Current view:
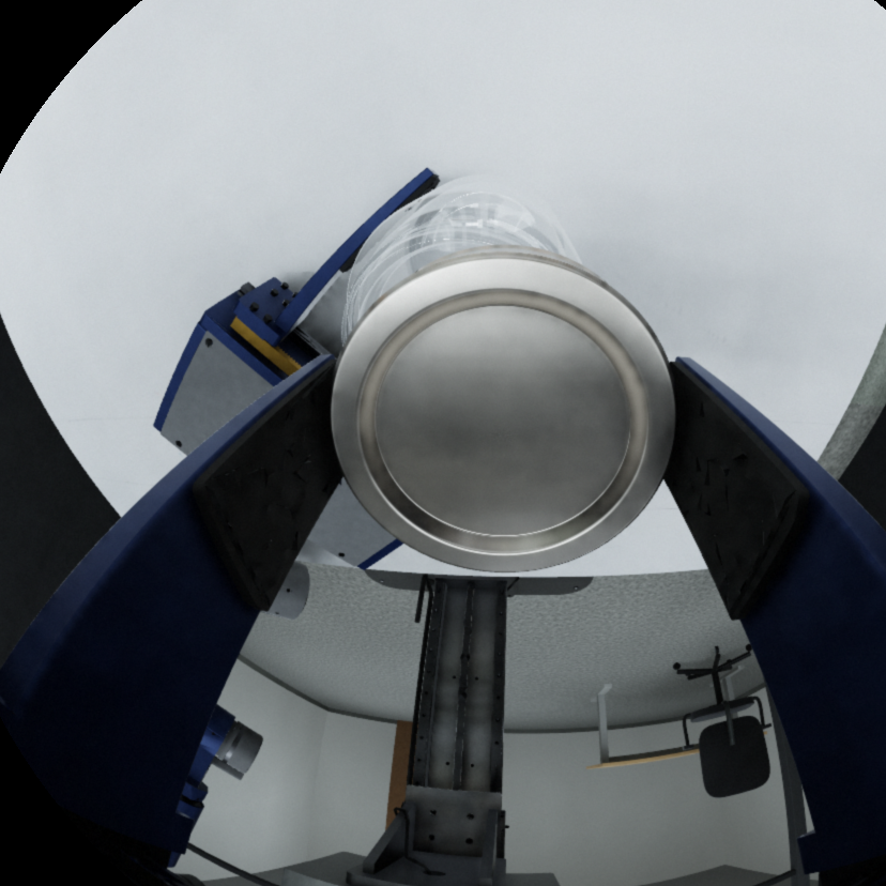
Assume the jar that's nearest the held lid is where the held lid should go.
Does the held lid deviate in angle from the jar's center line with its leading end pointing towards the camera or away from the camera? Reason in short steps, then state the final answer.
If it were straight, the held lid would be seen about 36° from end-on
It's seen about 22° from end-on
Its tail end leans 36 - 22 = 14° towards the camera, so its leading end points away from the camera
Final answer: Away
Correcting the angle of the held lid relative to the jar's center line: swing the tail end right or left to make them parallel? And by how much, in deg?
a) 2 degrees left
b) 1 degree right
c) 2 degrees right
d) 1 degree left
c
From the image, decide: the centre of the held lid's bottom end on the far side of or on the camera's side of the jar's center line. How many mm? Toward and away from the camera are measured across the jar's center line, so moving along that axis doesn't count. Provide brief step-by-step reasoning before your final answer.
Leading end at [503, 404], jar at [454, 353]
Gap along the axis ≈ 10.2 mm
Pushed straight on, it lands at [505, 380]
Its miss has a component of 19.0 px away from the camera
Scale that way ≈ 3.37 px/mm
Offset = 19.0 / 3.37 = 5.6 mm
Final answer: 5.6 mm to the far side
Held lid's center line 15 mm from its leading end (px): [502, 431]
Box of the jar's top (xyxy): [341, 233, 578, 445]
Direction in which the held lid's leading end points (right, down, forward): [0.01, -0.47, 0.88]
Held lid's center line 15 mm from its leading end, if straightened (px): [501, 446]
